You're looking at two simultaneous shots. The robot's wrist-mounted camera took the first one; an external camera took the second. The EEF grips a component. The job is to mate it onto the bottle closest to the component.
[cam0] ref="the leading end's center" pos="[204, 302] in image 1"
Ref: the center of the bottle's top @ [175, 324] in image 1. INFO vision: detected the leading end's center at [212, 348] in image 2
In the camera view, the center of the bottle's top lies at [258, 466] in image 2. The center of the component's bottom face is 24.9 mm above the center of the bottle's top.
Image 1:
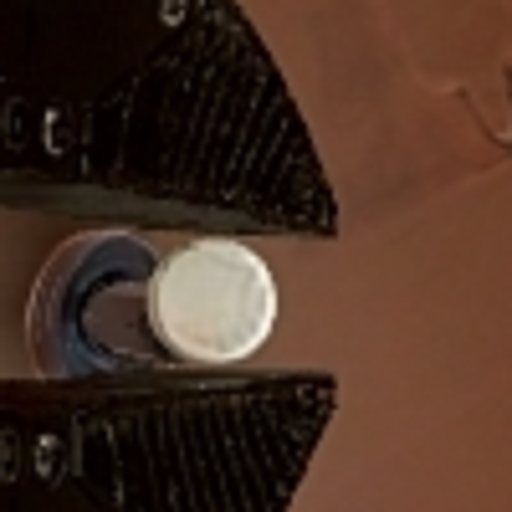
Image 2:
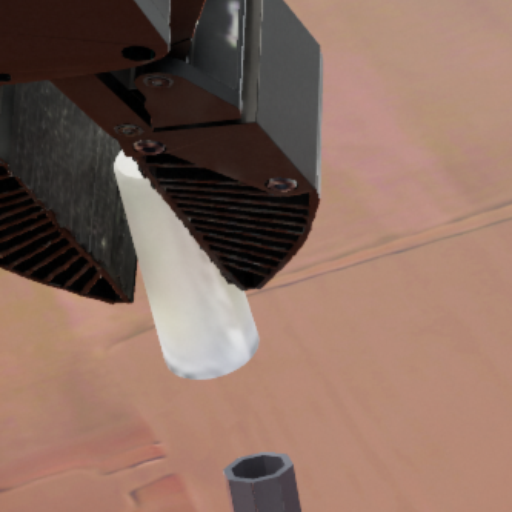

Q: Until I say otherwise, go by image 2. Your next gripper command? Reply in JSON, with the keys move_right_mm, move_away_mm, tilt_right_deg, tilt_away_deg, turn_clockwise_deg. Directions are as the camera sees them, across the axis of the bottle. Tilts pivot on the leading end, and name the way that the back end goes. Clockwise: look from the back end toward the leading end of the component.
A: {"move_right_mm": 4.5, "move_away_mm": 1.1, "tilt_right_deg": 5, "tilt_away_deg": 14, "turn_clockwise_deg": 0}
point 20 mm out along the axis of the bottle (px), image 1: [210, 328]
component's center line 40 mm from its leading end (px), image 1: [213, 302]
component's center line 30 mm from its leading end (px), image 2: [172, 216]
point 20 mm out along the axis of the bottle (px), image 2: [240, 367]
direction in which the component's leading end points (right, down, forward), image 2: [0.19, 0.79, 0.58]
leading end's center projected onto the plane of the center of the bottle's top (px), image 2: [234, 473]
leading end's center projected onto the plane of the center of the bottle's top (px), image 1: [162, 299]
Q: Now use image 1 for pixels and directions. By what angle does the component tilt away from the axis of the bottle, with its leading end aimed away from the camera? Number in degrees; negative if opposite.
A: 15
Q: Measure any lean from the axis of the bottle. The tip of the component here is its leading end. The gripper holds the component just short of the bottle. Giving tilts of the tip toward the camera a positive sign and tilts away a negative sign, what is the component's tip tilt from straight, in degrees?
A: -15°
